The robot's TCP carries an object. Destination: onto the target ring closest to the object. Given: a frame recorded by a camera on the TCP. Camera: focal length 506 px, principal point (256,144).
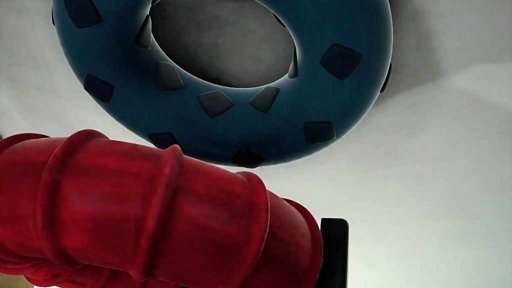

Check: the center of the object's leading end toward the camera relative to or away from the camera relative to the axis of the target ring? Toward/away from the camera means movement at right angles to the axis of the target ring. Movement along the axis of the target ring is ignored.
Away

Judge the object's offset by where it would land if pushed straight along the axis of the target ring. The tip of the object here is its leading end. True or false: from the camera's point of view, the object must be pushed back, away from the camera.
False

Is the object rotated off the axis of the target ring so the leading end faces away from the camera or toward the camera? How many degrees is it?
Toward, 14 deg

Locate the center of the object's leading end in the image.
(163,195)

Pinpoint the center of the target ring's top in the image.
(208,78)

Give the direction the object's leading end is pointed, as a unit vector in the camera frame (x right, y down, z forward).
[0.19, -0.89, 0.43]

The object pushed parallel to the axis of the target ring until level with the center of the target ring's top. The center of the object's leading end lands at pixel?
(185,132)

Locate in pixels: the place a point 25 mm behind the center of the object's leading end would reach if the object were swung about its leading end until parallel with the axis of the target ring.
(135,277)
